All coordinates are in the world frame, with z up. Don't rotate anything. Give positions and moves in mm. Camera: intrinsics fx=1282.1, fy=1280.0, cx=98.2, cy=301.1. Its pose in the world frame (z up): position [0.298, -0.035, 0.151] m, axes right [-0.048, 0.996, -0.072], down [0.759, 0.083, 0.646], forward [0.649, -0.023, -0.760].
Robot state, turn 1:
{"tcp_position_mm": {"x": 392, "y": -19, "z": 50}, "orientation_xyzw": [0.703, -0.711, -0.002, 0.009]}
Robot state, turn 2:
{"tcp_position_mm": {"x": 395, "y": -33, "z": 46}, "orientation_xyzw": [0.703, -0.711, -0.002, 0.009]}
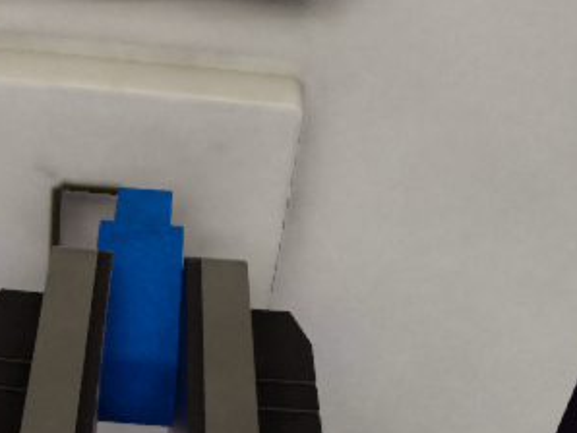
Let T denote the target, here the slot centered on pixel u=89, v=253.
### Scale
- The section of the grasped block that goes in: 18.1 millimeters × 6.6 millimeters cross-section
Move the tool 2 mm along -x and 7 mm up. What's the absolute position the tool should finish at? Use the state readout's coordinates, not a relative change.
{"x": 393, "y": -33, "z": 53}

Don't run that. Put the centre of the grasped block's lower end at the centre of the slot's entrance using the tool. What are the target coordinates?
{"x": 407, "y": -40, "z": 33}

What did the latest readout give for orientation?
[0.703, -0.711, -0.002, 0.009]

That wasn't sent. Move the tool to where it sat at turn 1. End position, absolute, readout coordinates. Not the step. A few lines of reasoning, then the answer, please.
Now at {"x": 395, "y": -33, "z": 46}
Move by {"x": -3, "y": 14, "z": 4}
x: 395 - 3 = 392
y: -33 + 14 = -19
z: 46 + 4 = 50
Final answer: {"x": 392, "y": -19, "z": 50}
